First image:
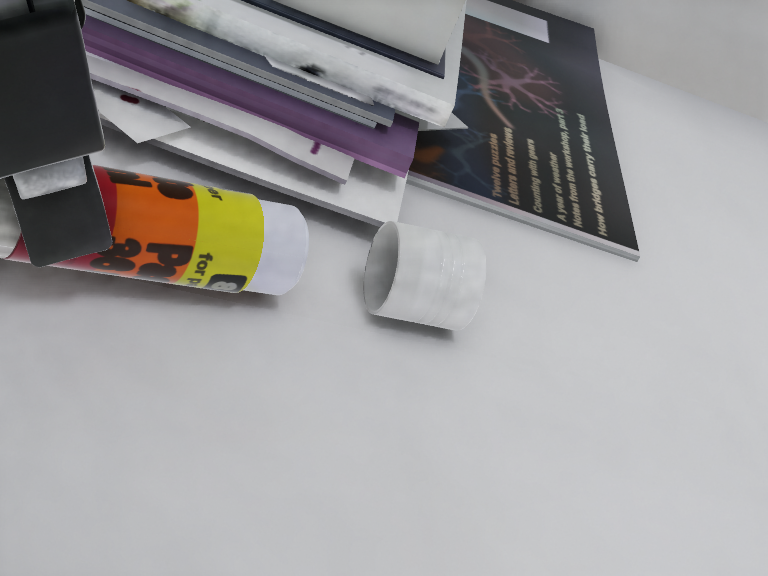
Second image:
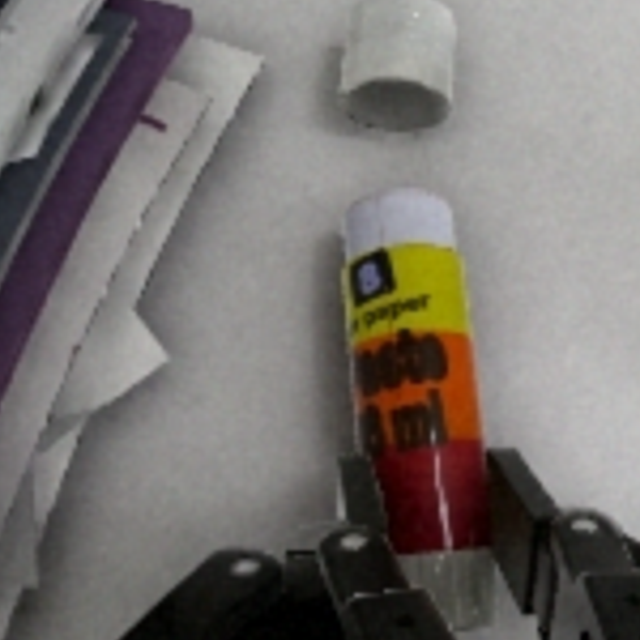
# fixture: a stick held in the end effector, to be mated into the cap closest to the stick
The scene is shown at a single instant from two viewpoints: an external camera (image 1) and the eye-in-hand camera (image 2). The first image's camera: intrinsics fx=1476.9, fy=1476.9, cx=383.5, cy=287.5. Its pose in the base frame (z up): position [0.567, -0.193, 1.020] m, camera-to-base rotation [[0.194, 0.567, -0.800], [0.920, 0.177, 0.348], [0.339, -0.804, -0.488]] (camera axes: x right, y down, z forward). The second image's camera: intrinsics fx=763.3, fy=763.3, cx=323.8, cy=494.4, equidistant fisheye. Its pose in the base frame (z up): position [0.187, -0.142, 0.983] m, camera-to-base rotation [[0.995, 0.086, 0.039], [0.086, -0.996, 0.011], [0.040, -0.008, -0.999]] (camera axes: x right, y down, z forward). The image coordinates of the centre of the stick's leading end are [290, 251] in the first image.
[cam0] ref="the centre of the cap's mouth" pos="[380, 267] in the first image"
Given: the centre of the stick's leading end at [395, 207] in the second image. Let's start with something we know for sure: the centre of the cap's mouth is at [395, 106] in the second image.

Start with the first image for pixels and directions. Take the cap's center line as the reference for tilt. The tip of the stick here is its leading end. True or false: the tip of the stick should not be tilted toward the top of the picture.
True
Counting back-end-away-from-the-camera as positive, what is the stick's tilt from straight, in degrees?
-10 degrees
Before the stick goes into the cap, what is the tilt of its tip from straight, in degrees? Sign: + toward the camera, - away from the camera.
-10°
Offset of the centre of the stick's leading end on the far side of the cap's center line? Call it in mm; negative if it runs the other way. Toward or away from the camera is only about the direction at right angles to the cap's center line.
-1.9
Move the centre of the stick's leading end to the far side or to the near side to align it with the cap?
Far side
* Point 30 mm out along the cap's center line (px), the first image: [287, 248]
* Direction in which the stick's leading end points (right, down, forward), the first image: [0.85, 0.13, 0.50]
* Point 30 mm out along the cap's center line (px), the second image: [387, 209]
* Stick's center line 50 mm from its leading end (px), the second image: [417, 404]
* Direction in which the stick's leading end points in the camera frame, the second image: [-0.08, -0.99, 0.07]
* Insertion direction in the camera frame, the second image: [0.09, -1.00, 0.01]
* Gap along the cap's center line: 29.5 mm
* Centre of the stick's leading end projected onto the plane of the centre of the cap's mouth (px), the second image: [403, 106]
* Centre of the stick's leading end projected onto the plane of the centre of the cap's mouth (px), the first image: [382, 269]
